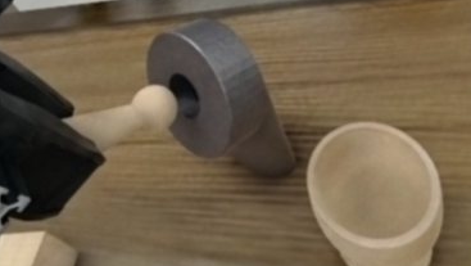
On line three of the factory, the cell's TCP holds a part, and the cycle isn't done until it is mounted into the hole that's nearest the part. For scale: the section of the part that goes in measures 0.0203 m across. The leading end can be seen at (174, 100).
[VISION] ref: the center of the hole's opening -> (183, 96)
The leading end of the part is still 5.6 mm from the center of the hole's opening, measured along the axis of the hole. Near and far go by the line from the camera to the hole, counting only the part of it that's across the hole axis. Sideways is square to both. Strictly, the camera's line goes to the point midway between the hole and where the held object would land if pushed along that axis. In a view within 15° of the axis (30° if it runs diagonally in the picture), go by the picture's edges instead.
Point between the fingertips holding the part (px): (64, 158)
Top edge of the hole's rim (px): (173, 74)
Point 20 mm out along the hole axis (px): (147, 115)
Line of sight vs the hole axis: 60°
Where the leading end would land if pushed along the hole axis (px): (183, 95)
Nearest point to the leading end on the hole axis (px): (174, 101)
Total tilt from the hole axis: 6°
